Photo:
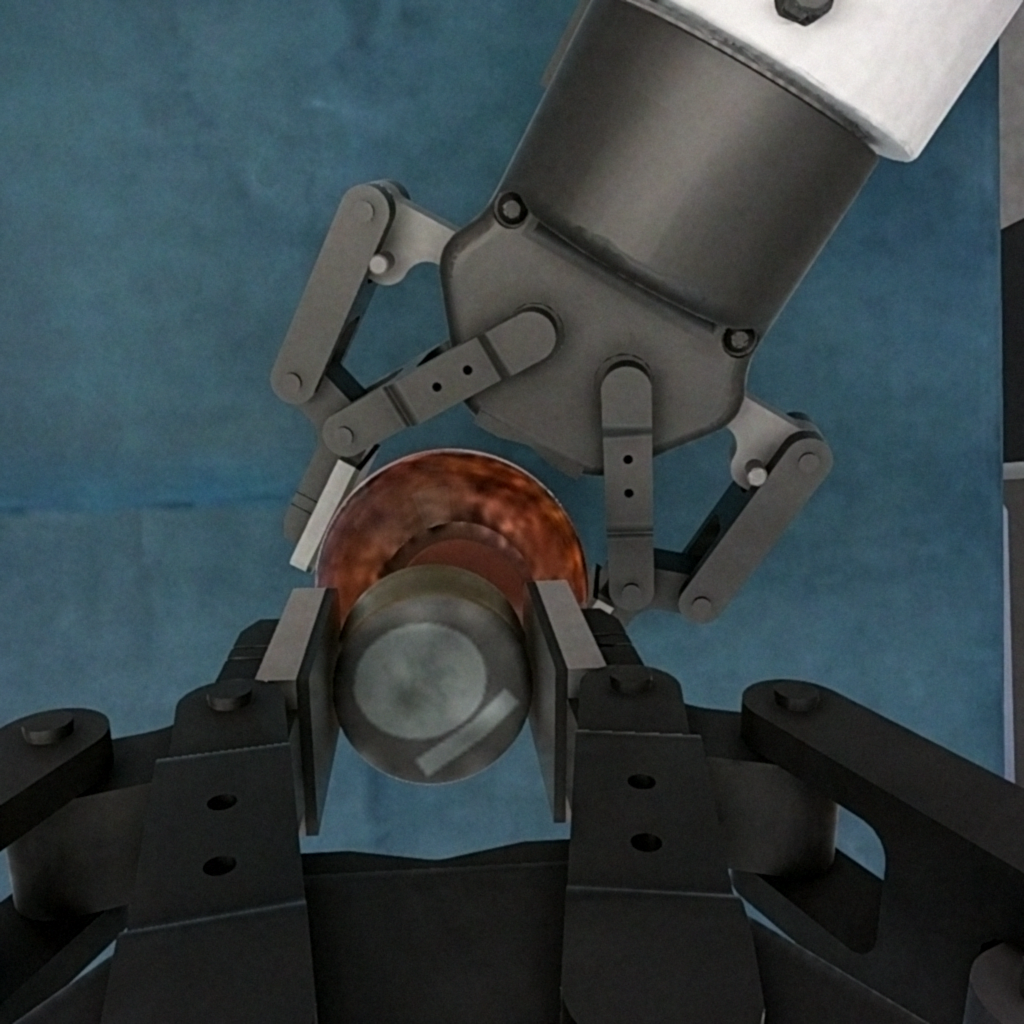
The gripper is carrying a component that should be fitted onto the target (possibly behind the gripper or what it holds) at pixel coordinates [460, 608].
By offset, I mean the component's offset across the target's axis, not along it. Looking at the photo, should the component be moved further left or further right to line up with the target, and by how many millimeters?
Further right, 5 mm
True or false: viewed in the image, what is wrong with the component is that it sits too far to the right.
False
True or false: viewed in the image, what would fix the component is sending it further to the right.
True
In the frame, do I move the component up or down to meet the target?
up
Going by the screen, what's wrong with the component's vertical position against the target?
It's low
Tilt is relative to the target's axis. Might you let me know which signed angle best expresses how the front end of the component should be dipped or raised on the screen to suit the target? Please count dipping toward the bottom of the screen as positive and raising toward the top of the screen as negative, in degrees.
+8°
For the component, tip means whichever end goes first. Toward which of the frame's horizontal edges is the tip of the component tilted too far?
Toward the top edge
